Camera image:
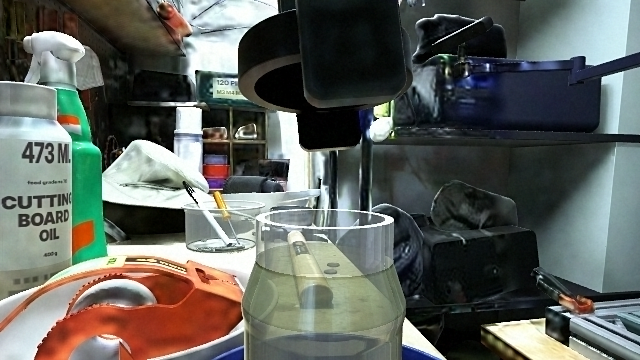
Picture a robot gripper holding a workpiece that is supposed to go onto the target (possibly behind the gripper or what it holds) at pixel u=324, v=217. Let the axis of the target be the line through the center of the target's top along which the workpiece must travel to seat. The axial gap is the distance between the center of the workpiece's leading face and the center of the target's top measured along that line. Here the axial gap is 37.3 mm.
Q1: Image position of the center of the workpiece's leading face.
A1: (325, 89)
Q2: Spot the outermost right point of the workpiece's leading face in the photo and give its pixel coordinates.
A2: (411, 86)
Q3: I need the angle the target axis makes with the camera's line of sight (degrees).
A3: 82°
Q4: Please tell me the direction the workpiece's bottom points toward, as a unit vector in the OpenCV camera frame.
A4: [0.03, 0.99, -0.12]
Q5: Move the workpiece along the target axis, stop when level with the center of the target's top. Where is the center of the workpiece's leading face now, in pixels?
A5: (323, 217)
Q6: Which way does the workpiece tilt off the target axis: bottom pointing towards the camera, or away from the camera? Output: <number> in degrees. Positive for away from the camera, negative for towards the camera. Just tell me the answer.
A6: -9
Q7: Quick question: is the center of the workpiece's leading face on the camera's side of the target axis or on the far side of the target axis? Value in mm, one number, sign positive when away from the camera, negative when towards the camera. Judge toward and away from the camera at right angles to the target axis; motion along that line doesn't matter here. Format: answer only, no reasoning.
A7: -0.1
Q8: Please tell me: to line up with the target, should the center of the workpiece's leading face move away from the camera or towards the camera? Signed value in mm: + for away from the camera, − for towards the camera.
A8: 0.1
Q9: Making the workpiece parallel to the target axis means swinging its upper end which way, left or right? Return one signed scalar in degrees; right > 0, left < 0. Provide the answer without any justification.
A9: 3
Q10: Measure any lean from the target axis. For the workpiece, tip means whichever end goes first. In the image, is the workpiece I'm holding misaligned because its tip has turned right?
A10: Yes
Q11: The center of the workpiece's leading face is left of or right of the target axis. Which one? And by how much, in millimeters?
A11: left, 0.4 mm
